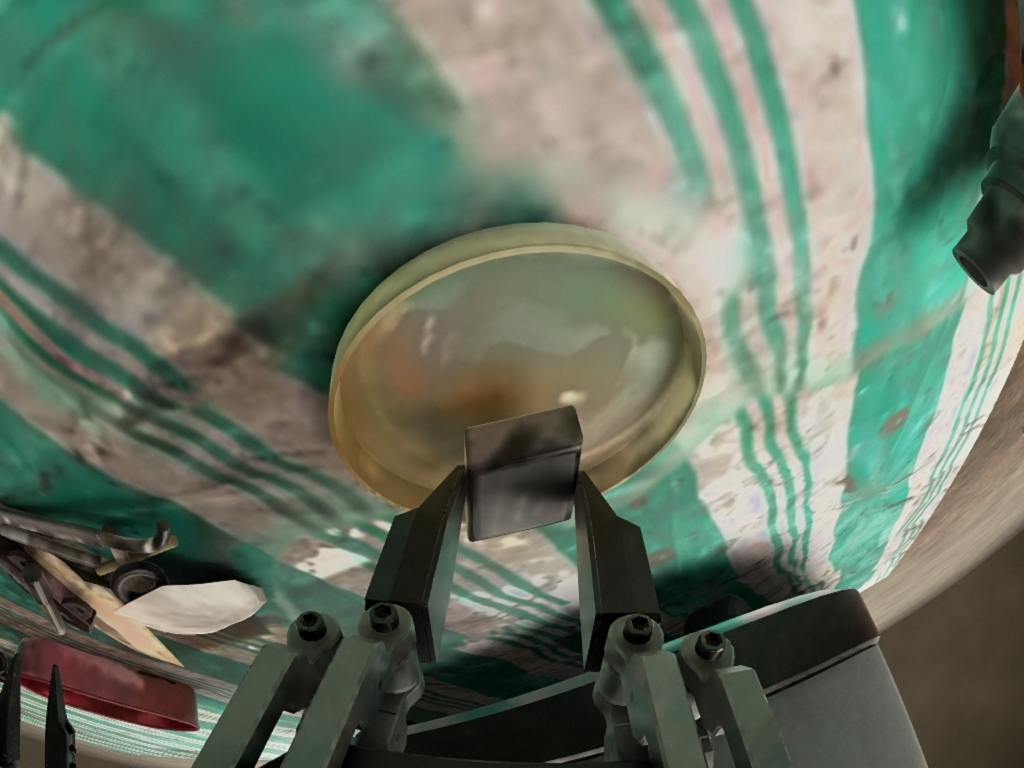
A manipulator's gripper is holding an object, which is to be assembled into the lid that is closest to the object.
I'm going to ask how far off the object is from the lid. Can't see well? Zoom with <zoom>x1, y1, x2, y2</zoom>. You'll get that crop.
<zoom>100, 110, 710, 720</zoom>
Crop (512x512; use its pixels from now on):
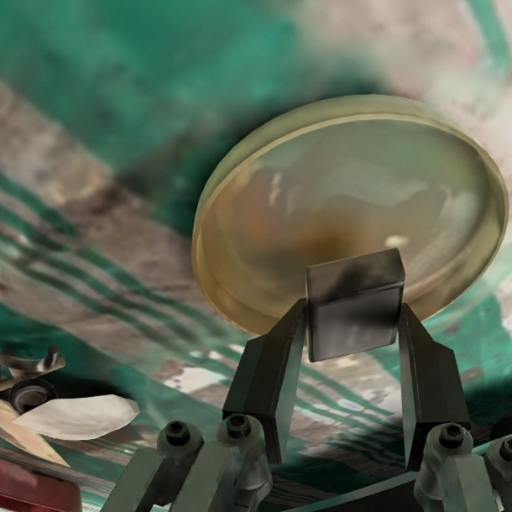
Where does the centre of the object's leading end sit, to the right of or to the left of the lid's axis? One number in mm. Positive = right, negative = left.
-6.8
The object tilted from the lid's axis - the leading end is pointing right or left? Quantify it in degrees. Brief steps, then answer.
Leading end at (346, 292)
10 mm back along its center line: (350, 315)
If it were straight, that would be at (352, 315)
The difference has a component of 1.6 px left
At about 2.95 px/mm, that's 1.6 / 2.95 = 0.5 mm
Its rear end leans asin(0.5 / 10) = 3° that way, so its leading end points right
So: 3° right
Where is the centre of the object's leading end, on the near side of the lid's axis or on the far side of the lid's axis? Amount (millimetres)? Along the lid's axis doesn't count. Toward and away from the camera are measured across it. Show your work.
Leading end at (346, 292), lid at (358, 260)
Gap along the axis ≈ 2.9 mm
Pushed straight in, it lands at (345, 285)
Its miss has a component of 21.2 px to the far side
Scale that way ≈ 1.8 px/mm
Offset = 21.2 / 1.8 = 11.8 mm
So: 11.8 mm to the far side
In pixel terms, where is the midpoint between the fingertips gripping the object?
(353, 307)
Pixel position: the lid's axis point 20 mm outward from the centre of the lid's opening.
(372, 308)
